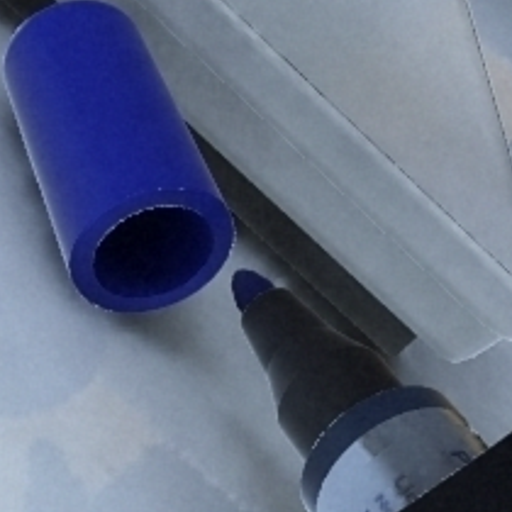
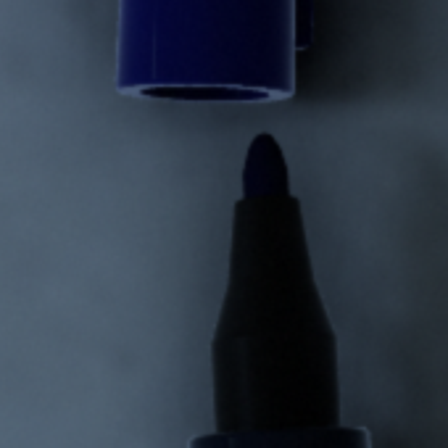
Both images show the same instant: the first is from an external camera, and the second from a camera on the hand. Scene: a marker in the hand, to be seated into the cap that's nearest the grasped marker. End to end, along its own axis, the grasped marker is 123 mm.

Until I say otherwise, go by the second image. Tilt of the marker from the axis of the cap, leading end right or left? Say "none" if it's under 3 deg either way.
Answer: Left
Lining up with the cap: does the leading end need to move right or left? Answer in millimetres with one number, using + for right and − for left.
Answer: -6.1
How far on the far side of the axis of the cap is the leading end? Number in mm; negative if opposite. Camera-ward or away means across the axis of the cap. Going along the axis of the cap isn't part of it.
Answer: -5.6
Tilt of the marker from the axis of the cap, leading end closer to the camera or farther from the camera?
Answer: Farther
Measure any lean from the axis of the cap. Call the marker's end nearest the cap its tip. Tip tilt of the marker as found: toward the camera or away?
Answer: As found, the tip is tilted 10° away from the camera.
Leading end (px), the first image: (237, 273)
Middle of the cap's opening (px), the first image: (153, 252)
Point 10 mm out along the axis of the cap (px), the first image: (180, 316)
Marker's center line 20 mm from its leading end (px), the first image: (327, 389)
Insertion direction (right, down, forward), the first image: [-0.31, -0.67, 0.67]
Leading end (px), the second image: (263, 132)
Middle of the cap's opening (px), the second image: (204, 93)
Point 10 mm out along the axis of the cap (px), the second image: (202, 192)
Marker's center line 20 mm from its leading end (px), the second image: (273, 331)
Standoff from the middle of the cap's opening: 4.2 mm
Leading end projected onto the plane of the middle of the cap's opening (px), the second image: (264, 88)
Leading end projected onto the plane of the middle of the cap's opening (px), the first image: (225, 246)
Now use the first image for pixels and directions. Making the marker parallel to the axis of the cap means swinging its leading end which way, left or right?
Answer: Right
